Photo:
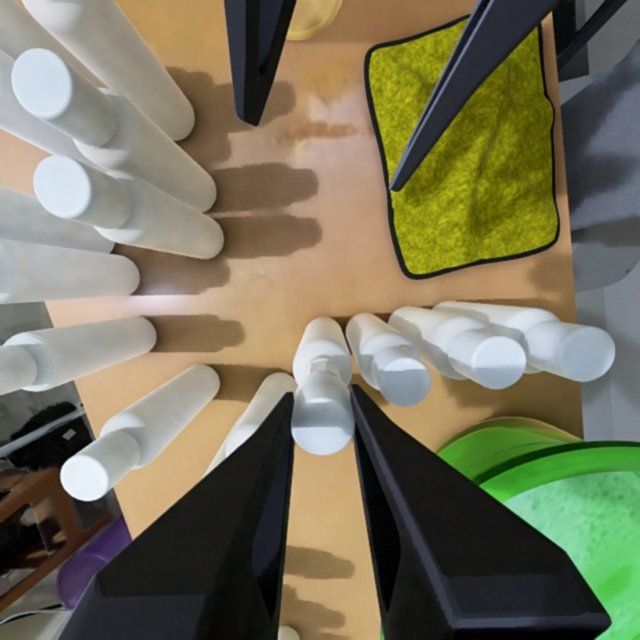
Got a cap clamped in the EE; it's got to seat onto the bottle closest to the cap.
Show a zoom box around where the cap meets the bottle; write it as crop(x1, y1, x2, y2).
crop(260, 330, 370, 440)
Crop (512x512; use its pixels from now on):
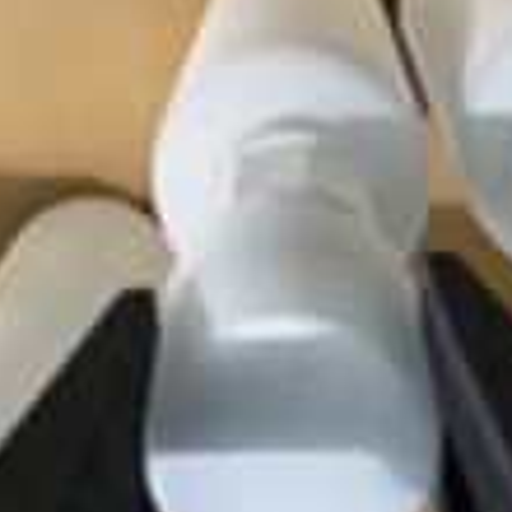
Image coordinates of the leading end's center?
[290, 314]
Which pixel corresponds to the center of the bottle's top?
[291, 273]
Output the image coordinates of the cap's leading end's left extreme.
[164, 312]
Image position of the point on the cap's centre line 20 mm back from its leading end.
[292, 438]
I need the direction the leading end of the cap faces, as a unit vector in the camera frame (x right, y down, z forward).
[0.00, -0.23, 0.97]
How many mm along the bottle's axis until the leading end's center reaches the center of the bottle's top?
6.6 mm
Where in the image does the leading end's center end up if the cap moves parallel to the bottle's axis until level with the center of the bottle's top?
[291, 287]
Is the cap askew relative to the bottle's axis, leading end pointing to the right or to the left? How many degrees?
left, 1 deg
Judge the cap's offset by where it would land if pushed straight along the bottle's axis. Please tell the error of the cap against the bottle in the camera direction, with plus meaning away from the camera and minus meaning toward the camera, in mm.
+1.5 mm
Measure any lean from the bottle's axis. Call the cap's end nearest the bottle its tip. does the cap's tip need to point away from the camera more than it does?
yes
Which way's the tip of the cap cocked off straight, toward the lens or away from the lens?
Toward
